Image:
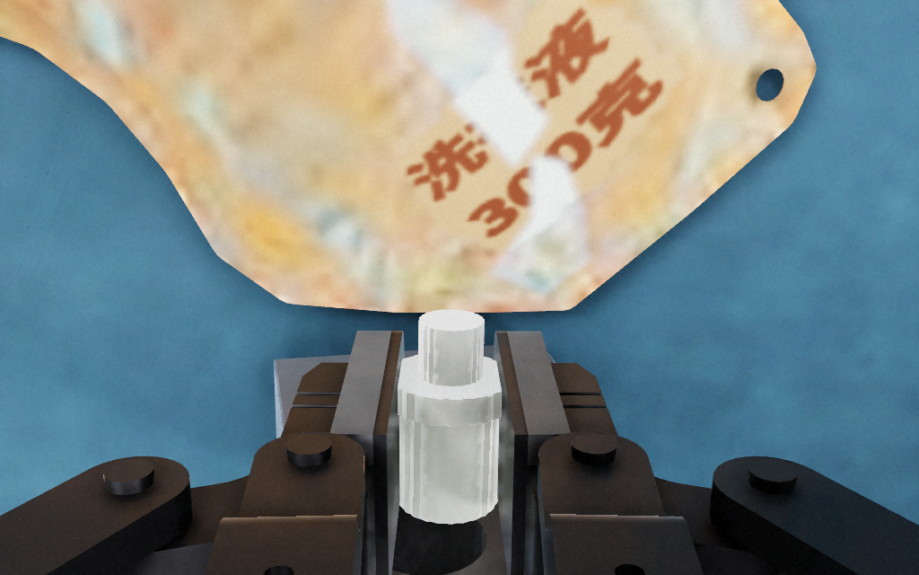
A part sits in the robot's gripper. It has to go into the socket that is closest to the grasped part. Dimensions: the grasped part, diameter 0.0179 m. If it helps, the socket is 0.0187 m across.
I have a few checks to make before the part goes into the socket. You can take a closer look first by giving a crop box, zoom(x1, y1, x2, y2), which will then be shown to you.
zoom(240, 135, 680, 575)
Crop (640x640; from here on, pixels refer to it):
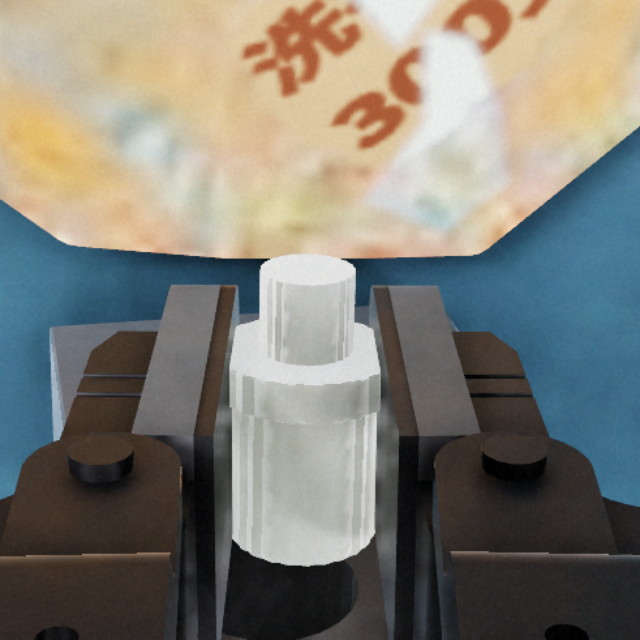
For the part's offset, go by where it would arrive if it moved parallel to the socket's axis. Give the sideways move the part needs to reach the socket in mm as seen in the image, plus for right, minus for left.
-3.1 mm
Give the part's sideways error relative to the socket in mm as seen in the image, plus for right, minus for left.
+3.1 mm
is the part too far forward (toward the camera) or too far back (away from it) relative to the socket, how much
too far forward, 5.1 mm
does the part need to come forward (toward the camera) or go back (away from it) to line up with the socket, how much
back, 5.1 mm
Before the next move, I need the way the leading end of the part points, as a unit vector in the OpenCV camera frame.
[-0.03, 0.95, 0.30]
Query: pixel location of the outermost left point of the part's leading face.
[227, 530]
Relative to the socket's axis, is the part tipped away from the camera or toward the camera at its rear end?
away
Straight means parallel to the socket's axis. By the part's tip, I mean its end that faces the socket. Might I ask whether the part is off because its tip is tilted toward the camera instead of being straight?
Yes
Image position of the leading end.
[301, 532]
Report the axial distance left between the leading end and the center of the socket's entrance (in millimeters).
10.1
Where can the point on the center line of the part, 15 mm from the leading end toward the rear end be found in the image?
[304, 394]
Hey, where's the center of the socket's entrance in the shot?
[269, 585]
